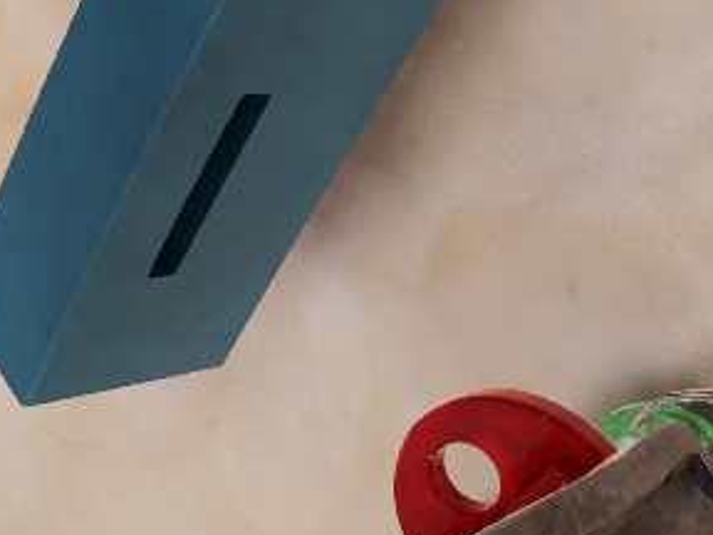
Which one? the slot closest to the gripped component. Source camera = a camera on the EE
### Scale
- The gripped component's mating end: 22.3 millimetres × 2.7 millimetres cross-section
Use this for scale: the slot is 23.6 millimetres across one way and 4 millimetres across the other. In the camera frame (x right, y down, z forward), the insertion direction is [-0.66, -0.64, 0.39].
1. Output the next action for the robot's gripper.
Tilt the gripped component's rear end 3° left and 11° closer to the camera, pivoting on its leading end. Move the gripped component 1 mm left and 2 mm farther from the camera. Then guide it straight in.
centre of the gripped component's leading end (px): (419, 419)
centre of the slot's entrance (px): (206, 189)
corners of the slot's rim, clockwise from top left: (243, 93), (273, 94), (174, 274), (145, 278)
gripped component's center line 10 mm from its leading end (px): (502, 503)
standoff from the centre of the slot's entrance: 33 mm
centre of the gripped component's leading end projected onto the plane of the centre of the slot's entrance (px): (207, 171)
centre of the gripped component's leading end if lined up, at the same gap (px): (414, 435)
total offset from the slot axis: 3 mm
